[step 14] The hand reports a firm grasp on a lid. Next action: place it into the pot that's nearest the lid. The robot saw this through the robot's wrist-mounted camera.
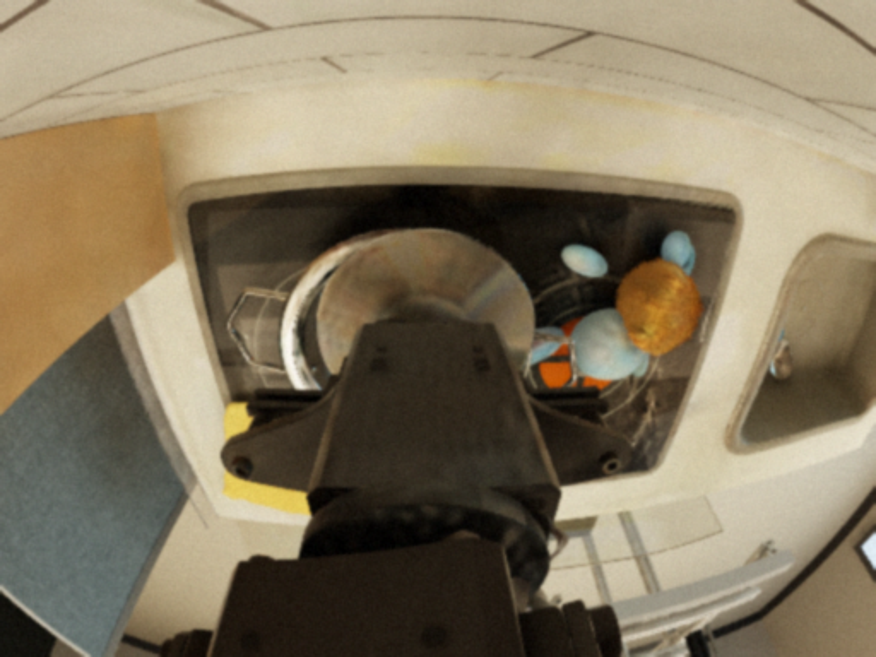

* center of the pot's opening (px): (403, 357)
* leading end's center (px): (425, 336)
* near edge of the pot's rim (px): (405, 248)
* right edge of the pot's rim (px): (514, 359)
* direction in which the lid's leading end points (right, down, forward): [-0.03, -0.49, 0.87]
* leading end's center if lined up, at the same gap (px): (403, 362)
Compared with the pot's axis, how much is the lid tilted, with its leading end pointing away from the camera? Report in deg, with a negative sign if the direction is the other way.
-0.6
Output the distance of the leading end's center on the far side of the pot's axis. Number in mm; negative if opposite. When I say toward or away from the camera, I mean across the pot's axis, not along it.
-12
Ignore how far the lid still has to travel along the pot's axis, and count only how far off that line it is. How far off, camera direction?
12 mm too close to the camera.
